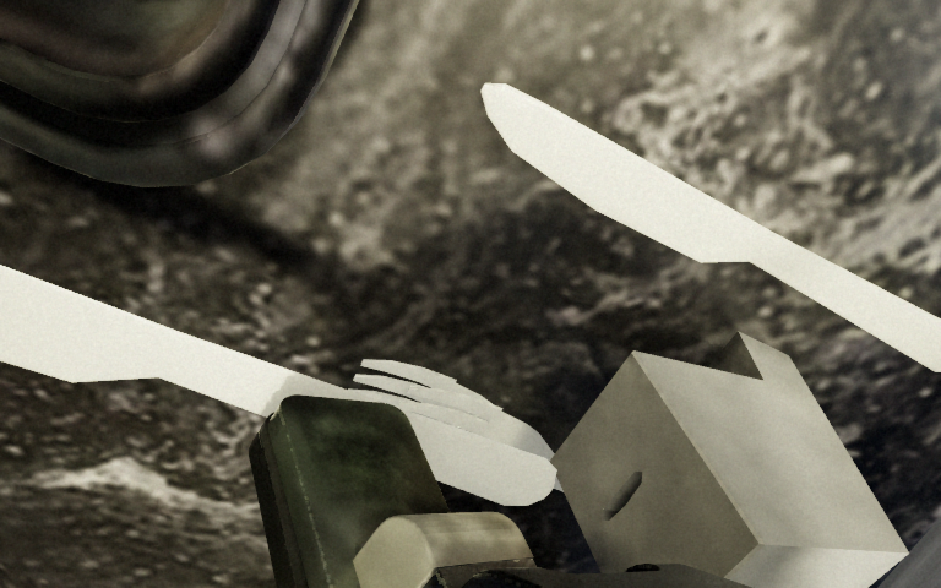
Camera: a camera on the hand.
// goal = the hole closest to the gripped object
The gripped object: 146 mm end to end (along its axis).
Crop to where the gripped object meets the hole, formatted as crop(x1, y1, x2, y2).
crop(360, 168, 780, 588)
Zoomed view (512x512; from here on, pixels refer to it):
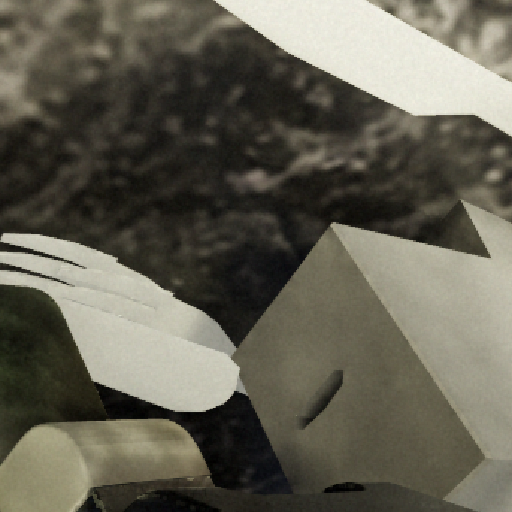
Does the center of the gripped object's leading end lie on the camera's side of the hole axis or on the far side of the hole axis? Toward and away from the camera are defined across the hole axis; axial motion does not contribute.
camera's side
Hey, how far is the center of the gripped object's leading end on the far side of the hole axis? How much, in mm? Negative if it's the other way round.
-3.8
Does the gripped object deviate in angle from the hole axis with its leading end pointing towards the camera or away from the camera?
towards
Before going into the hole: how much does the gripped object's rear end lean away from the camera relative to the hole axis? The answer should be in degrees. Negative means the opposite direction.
+3
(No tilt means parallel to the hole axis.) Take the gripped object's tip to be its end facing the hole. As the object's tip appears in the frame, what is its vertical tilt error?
Tip tilted down
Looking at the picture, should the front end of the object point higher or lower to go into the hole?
higher
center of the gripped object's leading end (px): (229, 393)
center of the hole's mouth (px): (319, 401)
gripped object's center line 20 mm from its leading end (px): (113, 354)
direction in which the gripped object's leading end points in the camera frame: [0.85, 0.37, 0.38]
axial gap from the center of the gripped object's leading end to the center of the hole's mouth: 21.3 mm
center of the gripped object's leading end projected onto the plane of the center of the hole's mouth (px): (335, 403)
